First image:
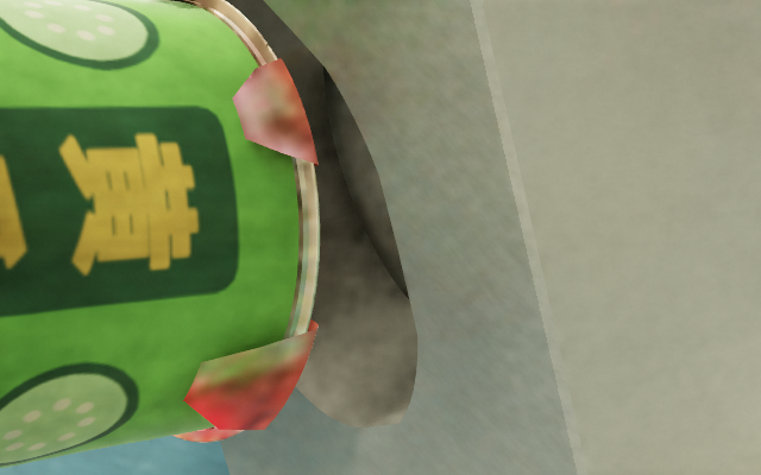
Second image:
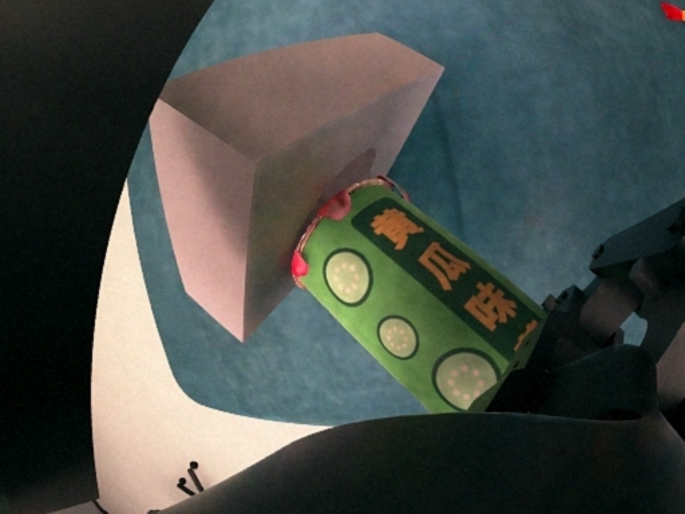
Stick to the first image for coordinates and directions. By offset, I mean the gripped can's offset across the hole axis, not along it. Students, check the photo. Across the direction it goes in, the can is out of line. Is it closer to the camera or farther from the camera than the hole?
Farther

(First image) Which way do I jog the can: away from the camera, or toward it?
toward

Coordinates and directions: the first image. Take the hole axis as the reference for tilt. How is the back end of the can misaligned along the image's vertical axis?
Tilted up

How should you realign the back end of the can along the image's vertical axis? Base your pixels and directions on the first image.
Tilt it down

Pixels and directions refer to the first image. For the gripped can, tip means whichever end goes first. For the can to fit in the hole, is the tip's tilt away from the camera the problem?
Yes

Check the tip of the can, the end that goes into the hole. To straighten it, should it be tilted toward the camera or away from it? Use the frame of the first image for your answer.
Toward the camera

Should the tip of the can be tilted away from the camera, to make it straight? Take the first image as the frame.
No

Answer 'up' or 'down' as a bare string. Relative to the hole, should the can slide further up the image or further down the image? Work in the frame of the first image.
down

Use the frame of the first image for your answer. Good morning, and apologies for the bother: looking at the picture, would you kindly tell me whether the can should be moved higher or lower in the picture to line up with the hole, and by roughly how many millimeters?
Lower, by 5.0 mm

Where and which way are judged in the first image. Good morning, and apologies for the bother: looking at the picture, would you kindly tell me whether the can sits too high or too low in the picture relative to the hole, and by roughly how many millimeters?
Too high, by 5.0 mm
